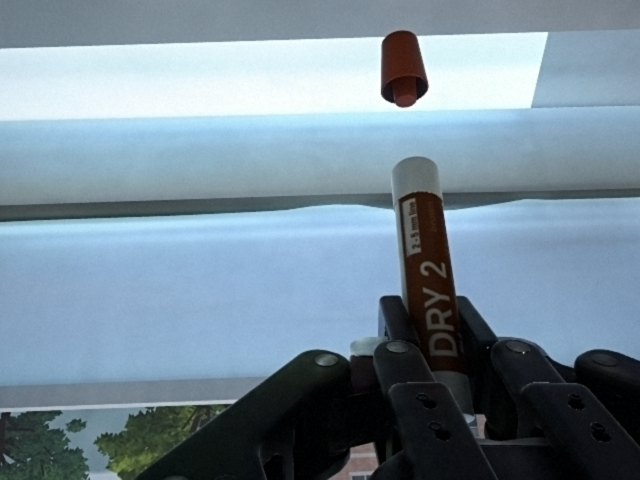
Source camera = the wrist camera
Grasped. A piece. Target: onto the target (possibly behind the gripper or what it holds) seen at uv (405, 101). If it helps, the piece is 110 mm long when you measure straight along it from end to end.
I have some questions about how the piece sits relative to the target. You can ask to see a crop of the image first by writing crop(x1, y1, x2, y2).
crop(310, 60, 540, 290)
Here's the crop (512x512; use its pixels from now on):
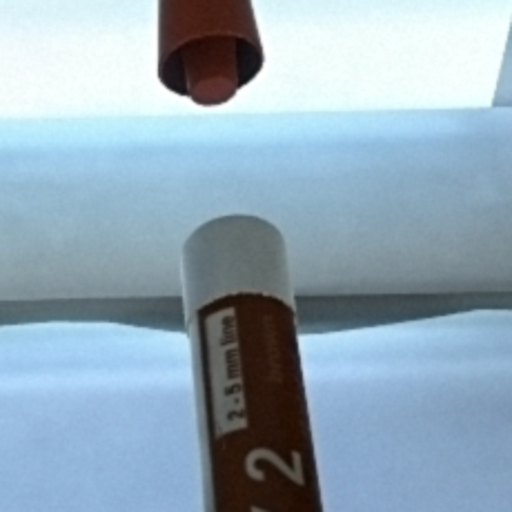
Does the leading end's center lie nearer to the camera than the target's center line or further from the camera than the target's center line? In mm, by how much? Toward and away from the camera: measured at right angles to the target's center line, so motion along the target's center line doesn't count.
Further, 3.6 mm
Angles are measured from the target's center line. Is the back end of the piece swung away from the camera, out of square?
No
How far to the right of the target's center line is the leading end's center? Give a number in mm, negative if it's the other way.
+0.1
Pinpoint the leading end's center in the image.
(232, 248)
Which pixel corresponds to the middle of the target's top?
(213, 92)
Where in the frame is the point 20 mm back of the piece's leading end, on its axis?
(243, 342)
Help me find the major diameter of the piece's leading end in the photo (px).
106 px
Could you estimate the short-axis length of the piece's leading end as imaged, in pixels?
68 px
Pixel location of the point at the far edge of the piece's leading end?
(235, 281)
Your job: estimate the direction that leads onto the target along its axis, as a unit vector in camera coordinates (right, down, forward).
[-0.04, -0.94, 0.34]
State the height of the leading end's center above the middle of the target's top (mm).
28.8 mm
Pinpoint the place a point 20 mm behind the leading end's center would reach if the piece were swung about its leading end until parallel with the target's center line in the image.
(244, 357)
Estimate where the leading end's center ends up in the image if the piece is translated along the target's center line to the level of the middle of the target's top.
(215, 104)
